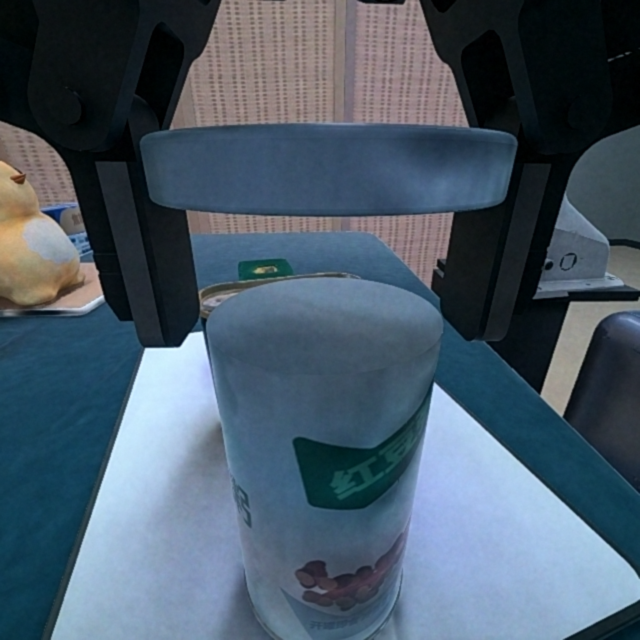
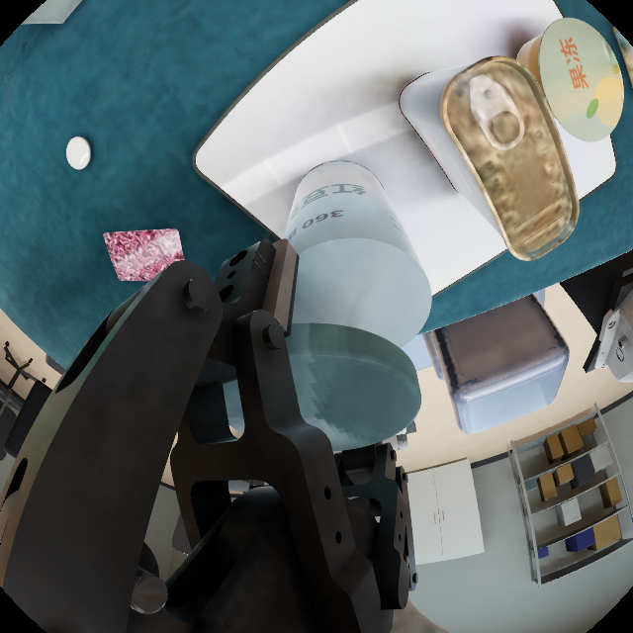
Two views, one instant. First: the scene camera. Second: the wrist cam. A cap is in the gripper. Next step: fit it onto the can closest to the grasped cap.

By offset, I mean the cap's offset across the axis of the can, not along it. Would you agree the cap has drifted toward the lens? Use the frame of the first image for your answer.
Yes
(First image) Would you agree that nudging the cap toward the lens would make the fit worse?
Yes
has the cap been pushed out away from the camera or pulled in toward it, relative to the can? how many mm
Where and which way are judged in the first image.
pulled in toward the camera, 14 mm
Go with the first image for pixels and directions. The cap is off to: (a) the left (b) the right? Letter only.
b
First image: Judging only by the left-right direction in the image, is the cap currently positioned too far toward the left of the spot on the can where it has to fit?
No
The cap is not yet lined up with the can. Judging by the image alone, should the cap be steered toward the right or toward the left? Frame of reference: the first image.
Toward the left
